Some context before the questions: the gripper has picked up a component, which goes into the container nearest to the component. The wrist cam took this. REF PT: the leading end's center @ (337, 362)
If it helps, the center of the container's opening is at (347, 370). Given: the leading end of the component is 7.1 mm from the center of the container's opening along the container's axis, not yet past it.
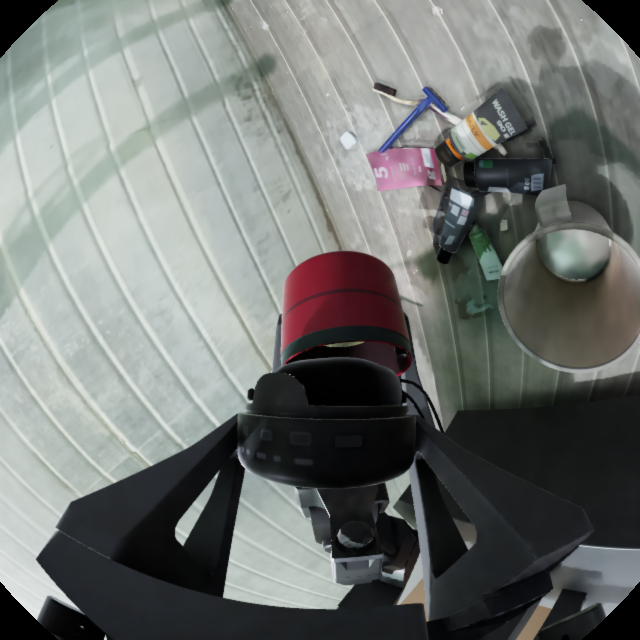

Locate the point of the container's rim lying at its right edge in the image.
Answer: (409, 364)
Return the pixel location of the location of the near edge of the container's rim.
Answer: (345, 342)
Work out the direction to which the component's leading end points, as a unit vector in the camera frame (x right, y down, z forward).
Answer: [0.02, -0.95, 0.30]
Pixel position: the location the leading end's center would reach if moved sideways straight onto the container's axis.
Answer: (348, 384)
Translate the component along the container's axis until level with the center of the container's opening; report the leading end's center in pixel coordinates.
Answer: (336, 346)
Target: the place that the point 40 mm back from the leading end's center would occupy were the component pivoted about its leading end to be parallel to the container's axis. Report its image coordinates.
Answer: (344, 465)
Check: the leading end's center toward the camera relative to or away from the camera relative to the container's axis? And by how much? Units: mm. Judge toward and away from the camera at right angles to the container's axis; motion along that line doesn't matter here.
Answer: Toward, 28.7 mm
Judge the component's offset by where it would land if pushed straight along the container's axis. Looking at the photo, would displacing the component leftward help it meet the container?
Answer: No
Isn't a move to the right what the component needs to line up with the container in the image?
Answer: Yes
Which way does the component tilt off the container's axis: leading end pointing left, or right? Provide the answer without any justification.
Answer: Right
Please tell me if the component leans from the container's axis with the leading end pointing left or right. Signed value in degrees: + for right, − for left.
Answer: +5
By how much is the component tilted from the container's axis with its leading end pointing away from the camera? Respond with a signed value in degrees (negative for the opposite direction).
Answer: -14
